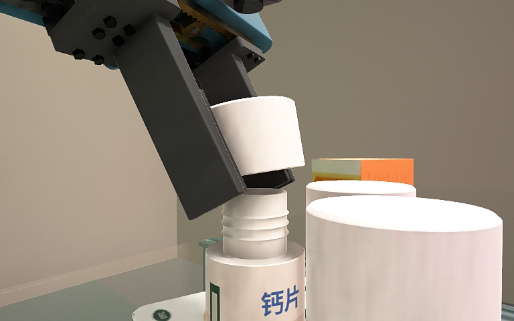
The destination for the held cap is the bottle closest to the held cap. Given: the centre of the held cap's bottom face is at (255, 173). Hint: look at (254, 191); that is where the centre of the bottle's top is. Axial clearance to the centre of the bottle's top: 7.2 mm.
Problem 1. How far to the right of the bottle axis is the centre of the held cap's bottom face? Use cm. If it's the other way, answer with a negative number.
0.0
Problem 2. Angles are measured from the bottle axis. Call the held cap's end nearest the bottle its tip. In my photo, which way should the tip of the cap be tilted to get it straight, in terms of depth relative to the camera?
Away from the camera
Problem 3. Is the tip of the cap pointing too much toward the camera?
Yes
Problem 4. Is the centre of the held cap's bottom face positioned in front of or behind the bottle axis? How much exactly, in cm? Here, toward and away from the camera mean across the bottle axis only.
Can't tell exactly from this view: somewhere between 0.7 cm in front and 0.8 cm behind. A closer look or another angle would help.
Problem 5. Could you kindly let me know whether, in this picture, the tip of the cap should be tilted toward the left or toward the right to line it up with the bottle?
The tip should be tilted toward the left.
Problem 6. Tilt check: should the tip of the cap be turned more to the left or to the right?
left
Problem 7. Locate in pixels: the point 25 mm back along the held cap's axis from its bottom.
(246, 113)
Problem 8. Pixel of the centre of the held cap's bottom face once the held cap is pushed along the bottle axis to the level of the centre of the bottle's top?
(255, 191)
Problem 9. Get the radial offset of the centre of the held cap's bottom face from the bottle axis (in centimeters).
0.0 cm
